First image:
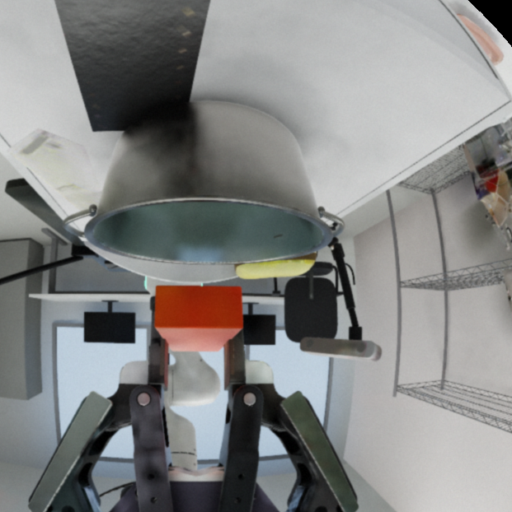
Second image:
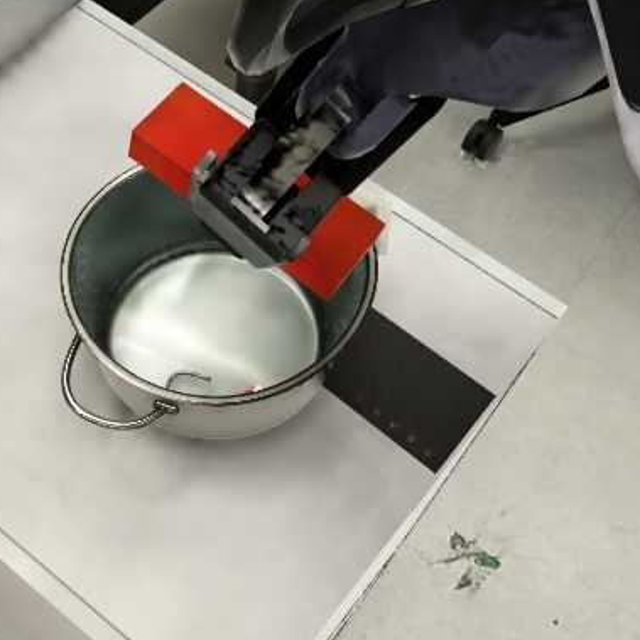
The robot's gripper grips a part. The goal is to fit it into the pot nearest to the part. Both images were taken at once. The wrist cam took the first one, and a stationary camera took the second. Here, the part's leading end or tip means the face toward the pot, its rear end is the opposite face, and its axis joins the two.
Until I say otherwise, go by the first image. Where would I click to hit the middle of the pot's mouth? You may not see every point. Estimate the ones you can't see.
[207, 242]
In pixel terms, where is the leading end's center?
[196, 313]
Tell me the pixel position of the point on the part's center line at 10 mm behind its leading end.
[196, 333]
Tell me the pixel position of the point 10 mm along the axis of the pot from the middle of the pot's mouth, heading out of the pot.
[207, 261]
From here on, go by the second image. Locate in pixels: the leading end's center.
[249, 201]
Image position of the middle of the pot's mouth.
[219, 265]
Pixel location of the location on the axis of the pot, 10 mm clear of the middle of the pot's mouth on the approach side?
[220, 249]
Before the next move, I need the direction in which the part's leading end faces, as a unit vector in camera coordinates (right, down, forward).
[-0.12, 0.35, 0.93]
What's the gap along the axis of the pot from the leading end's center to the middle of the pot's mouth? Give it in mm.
36.4 mm
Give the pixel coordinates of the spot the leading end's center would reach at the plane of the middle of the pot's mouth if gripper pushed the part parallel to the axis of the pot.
[242, 263]
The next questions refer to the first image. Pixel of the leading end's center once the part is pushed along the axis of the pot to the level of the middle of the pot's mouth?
[197, 238]
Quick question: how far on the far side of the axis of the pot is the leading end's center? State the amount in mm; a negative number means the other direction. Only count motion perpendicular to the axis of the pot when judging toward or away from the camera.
-7.0
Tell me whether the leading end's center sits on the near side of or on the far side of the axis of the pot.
near side
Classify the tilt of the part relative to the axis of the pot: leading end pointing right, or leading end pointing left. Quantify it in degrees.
1° left
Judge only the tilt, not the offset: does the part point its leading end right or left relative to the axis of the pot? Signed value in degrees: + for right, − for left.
-1
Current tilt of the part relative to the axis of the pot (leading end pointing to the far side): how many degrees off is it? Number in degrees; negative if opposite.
11
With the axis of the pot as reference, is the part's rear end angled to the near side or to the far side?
near side
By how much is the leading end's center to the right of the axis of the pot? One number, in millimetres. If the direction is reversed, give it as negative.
-5.5
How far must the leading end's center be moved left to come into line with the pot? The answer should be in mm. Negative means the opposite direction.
-5.5
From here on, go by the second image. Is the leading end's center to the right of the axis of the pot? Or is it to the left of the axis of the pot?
right
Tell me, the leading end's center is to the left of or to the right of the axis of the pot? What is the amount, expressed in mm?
8.7 mm right
